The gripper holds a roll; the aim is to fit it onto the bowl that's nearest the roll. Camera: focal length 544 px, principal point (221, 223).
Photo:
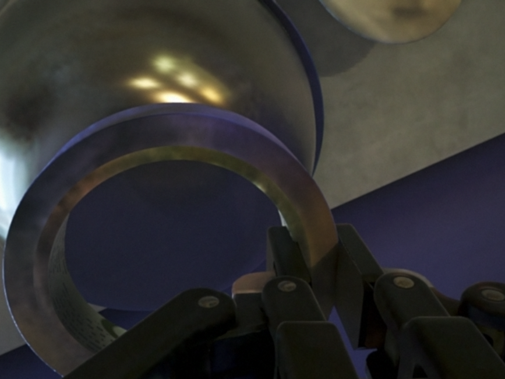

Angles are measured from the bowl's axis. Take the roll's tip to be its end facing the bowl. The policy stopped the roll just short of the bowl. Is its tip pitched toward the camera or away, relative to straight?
Its tip is pitched away from the camera.

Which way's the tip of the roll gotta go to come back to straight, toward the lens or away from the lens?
Toward

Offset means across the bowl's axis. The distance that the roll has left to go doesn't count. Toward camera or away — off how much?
23 mm toward the camera.

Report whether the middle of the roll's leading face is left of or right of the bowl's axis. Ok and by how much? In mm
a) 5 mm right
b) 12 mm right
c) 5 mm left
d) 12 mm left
b

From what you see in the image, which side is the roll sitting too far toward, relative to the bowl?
The right

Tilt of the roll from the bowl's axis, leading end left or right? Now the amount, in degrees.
5° right

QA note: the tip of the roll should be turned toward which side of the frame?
Left
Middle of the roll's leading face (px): (175, 249)
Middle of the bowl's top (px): (141, 221)
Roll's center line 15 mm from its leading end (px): (173, 269)
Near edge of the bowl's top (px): (138, 124)
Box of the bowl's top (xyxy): [34, 124, 243, 298]
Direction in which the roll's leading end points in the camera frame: [-0.03, -0.36, 0.93]
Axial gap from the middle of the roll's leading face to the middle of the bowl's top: 52 mm
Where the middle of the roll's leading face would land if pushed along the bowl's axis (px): (170, 172)
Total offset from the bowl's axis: 26 mm
